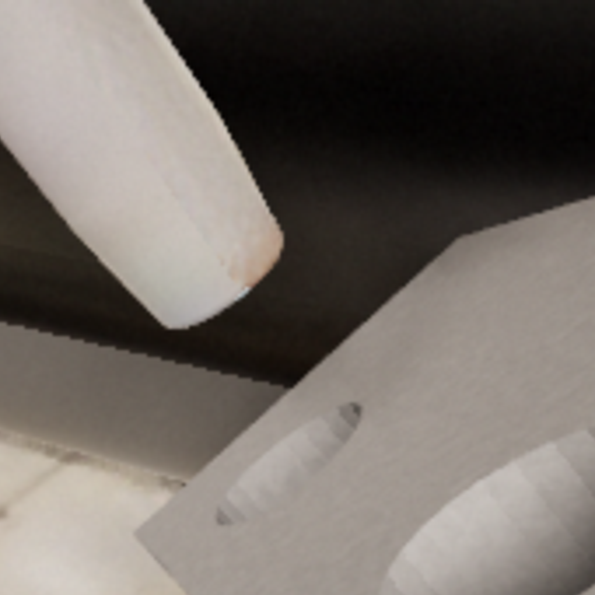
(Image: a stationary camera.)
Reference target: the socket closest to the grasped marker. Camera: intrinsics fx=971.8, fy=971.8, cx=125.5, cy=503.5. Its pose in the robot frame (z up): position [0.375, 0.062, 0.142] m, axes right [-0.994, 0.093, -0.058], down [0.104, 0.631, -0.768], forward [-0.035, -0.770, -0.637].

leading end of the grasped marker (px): (225, 290)
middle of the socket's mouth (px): (284, 466)
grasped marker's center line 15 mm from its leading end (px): (119, 147)
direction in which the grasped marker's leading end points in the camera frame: [0.61, 0.69, 0.38]
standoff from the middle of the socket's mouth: 1.8 cm
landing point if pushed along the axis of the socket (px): (349, 440)
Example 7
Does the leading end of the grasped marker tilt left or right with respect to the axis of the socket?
left
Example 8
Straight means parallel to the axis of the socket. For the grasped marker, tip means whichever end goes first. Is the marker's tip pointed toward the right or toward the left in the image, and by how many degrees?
Toward the left, 2°
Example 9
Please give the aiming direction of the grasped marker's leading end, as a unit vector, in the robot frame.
[-0.55, 0.20, -0.81]
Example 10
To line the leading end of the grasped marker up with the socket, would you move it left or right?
left
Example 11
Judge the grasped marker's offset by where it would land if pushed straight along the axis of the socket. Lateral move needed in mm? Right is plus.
-6 mm
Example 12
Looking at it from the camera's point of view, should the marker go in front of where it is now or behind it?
behind
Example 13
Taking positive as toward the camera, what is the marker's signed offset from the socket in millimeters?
+7 mm
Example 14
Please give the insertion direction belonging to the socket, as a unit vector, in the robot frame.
[-0.58, 0.38, -0.72]
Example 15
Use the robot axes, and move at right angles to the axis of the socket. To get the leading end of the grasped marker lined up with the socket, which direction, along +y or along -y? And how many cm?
0.5 cm -y
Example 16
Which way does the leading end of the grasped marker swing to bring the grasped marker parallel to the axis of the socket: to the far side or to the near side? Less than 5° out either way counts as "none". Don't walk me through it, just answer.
near side
